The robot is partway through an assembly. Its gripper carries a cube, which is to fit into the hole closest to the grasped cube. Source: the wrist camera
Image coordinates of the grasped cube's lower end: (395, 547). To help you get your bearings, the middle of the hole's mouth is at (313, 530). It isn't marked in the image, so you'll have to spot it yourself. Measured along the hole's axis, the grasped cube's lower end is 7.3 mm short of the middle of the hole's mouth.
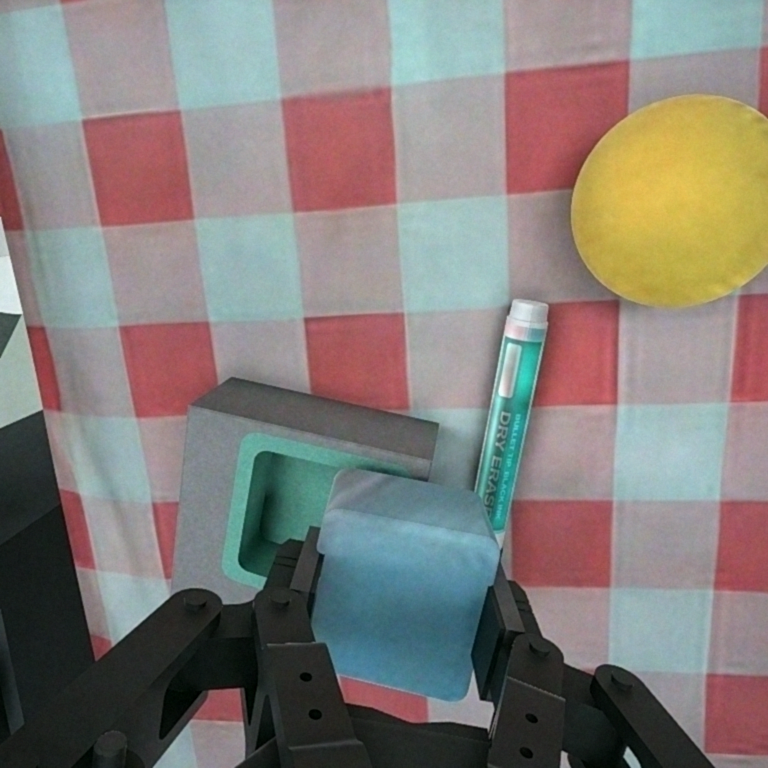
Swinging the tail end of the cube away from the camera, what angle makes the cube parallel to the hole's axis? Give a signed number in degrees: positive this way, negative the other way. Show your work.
Leading end at (395, 547)
30 mm back along its center line: (395, 594)
If it were straight, that would be at (382, 599)
The difference has a component of 8.8 px towards the camera
At about 2.86 px/mm, that's 8.8 / 2.86 = 3.1 mm
Its tail end leans asin(3.1 / 30) = 6° that way, so its leading end points away from the camera
Final answer: 6

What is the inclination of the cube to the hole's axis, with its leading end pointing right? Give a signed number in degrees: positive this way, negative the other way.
-6

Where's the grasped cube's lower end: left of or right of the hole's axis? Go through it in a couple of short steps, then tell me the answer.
Leading end at (395, 547), hole at (313, 530)
Gap along the axis ≈ 7.3 mm
Pushed straight in, it lands at (398, 537)
Its miss has a component of 81.8 px right
Scale that way ≈ 2.75 px/mm
Offset = 81.8 / 2.75 = 29.7 mm
Final answer: Right

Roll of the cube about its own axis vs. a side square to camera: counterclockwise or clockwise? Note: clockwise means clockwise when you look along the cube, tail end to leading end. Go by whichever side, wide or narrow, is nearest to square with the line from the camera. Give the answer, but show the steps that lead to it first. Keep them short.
Across its leading end, its midline runs from (322, 533) to (468, 561)
Square to the camera, that would run from (321, 547) to (470, 548)
So it's rolled about 11° clockwise
Final answer: Clockwise
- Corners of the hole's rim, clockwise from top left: (252, 447), (397, 481), (371, 609), (235, 574)
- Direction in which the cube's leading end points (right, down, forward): [0.02, -0.20, 0.98]
